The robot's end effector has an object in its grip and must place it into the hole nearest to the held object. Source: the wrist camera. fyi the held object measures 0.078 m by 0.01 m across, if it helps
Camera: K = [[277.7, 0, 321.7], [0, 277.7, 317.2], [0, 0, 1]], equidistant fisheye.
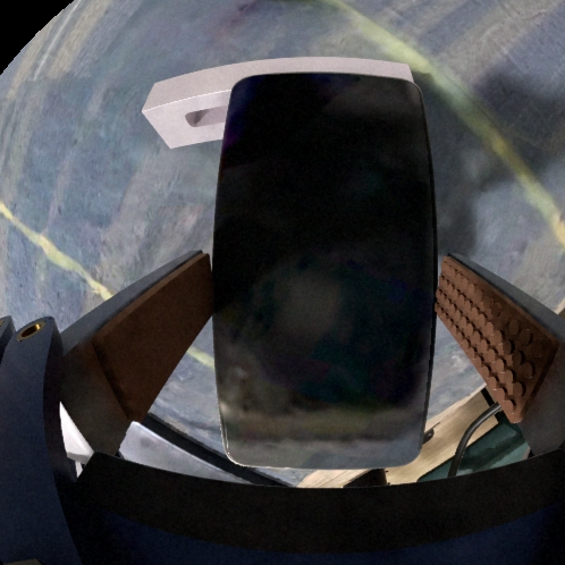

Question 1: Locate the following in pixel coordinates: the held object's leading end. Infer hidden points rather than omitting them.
[327, 76]
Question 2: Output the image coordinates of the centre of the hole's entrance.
[262, 109]
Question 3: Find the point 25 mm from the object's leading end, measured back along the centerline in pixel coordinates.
[327, 120]
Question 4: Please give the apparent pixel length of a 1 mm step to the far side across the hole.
1.4
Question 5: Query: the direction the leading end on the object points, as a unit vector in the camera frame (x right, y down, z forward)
[0.01, -1.00, -0.10]
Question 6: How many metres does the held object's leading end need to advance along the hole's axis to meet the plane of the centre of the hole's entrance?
0.0031 m
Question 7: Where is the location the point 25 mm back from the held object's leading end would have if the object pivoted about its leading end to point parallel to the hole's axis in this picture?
[328, 114]
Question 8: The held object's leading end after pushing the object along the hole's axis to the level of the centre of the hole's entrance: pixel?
[327, 72]
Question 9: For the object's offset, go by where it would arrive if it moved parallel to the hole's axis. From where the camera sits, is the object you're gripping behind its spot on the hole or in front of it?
In front
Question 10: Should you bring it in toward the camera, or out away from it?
Out away from it
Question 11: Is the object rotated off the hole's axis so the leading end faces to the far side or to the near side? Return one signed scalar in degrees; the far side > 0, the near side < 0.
-9
